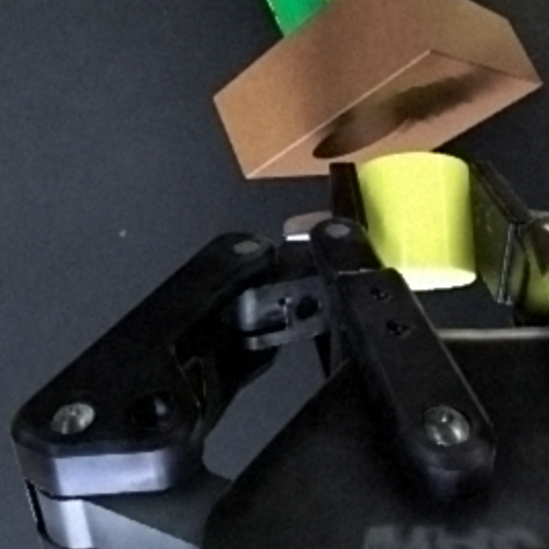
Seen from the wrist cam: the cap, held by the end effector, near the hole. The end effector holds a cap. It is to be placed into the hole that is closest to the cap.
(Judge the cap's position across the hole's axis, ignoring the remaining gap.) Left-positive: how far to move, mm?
8.3 mm
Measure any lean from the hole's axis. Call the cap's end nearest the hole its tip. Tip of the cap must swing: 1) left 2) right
1
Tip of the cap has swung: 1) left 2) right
2
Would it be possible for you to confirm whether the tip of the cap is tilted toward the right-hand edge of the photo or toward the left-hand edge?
It is tilted toward the right-hand edge.
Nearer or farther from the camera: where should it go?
farther
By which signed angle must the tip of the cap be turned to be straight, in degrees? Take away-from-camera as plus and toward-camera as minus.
-9°
